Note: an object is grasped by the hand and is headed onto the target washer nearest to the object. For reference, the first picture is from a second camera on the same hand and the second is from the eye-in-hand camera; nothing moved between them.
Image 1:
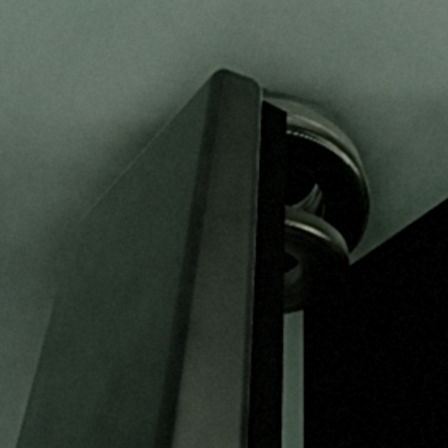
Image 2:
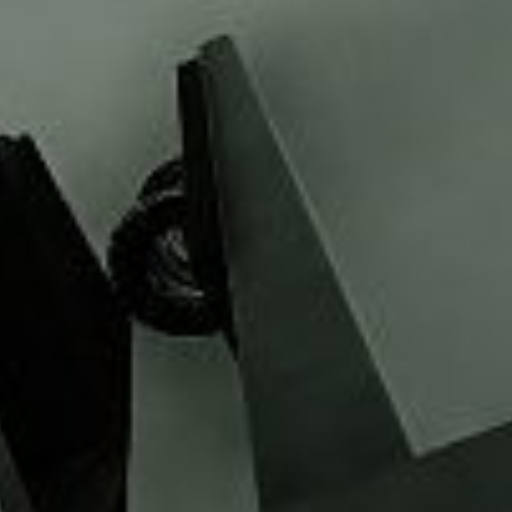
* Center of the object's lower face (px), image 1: [247, 252]
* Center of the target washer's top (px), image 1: [273, 207]
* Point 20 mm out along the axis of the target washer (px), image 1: [257, 372]
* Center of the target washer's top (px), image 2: [205, 230]
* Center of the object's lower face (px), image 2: [188, 259]
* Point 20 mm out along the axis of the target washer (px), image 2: [152, 272]
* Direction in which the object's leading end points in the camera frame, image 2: [0.01, -0.33, 0.94]
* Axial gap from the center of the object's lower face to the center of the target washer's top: 5.4 mm
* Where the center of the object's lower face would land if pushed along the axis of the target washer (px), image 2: [201, 248]
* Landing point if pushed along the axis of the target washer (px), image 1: [252, 214]
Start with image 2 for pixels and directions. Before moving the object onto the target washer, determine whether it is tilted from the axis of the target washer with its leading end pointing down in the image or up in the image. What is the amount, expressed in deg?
9.7° up
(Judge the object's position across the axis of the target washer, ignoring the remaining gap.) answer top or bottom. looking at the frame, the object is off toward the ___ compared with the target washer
bottom
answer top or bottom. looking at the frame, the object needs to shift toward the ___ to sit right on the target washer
top
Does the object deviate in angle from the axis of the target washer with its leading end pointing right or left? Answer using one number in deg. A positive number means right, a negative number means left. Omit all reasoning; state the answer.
-18.7
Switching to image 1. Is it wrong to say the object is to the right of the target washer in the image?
Yes
